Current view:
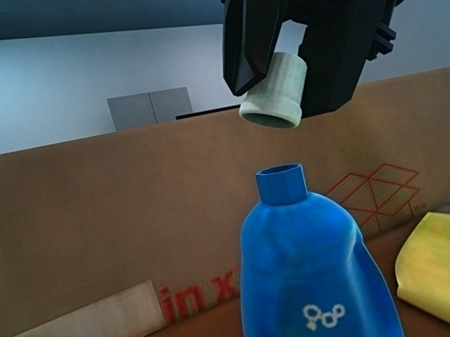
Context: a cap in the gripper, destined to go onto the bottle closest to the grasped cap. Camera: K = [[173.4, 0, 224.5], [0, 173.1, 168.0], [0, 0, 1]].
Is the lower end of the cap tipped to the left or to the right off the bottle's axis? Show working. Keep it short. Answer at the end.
Lower end at (267, 121)
20 mm back along its center line: (279, 74)
If it were straight, that would be at (256, 75)
The difference has a component of 22.5 px to the right
At about 2.51 px/mm, that's 22.5 / 2.51 = 9.0 mm
Its top leans asin(9.0 / 20) = 27° that way, so its lower end points to the left
Answer: left
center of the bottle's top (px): (277, 169)
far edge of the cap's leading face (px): (267, 127)
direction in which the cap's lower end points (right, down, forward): [-0.23, 0.97, 0.10]
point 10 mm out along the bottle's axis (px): (272, 147)
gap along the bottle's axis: 21.5 mm
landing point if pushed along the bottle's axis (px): (278, 169)
